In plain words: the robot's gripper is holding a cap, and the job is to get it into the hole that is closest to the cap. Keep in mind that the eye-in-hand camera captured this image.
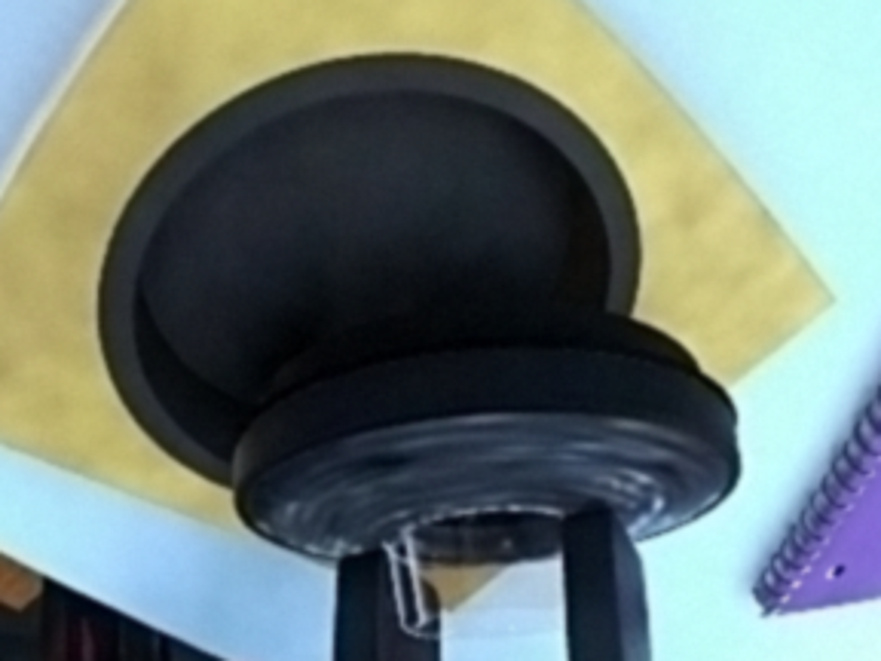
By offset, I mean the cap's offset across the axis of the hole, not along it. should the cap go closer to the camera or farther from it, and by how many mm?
closer to the camera, 12.4 mm

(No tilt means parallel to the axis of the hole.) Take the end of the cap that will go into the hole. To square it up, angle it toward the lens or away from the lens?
Away from the lens

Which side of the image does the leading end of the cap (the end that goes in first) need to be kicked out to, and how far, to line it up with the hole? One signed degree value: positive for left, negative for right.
14°

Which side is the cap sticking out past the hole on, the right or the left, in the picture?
right
